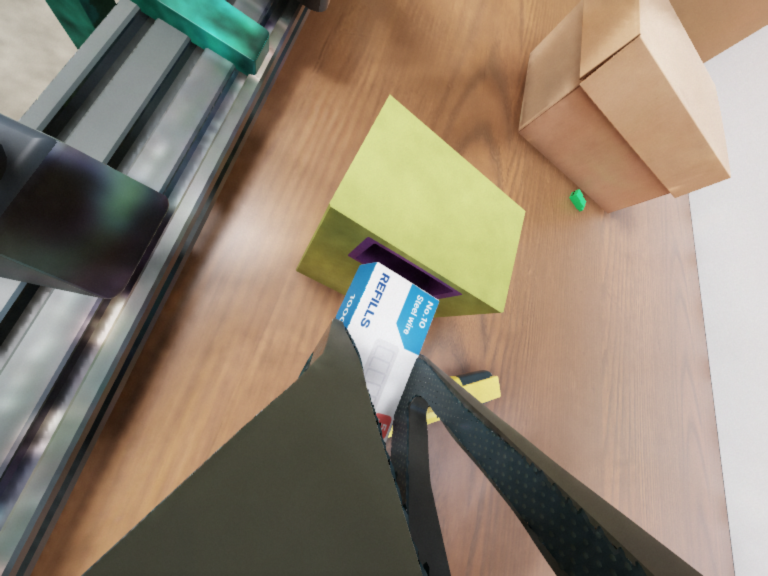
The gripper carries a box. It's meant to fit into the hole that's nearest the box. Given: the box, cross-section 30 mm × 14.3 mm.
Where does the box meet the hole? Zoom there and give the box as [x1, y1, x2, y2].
[300, 190, 510, 400]
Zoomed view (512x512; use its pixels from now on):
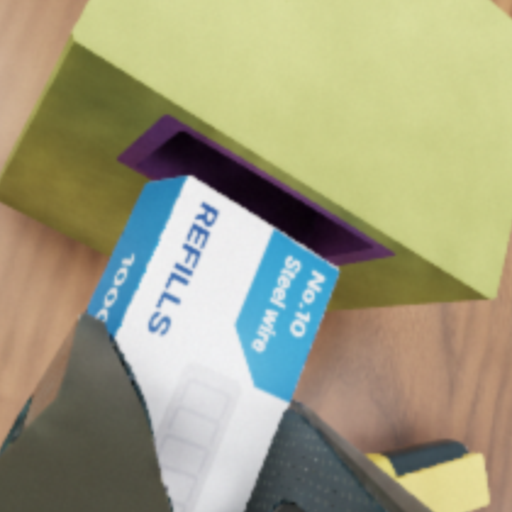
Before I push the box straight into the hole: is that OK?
No. Tilt the box's rear end 6° closer to the camera, pivoting on its leading end. Twist it 8° counterclockwise, as seen from its rear end. Then guide it straight in.
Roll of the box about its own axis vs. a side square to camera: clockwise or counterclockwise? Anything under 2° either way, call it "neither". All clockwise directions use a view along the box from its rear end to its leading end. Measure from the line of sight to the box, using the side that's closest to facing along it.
clockwise
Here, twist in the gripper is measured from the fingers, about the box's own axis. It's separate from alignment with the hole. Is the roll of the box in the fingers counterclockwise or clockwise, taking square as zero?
clockwise
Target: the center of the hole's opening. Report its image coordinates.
(252, 205)
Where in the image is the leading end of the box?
(245, 225)
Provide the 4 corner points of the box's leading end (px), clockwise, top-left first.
(145, 180), (190, 172), (343, 269), (286, 265)
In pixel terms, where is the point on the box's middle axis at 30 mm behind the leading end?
(165, 413)
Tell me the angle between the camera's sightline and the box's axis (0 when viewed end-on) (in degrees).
75°
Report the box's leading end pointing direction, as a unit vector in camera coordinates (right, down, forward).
[0.39, -0.89, 0.22]
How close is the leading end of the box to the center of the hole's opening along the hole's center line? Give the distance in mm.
3.7 mm
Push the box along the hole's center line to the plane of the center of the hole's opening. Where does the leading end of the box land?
(253, 204)
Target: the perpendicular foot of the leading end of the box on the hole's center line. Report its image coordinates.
(244, 226)
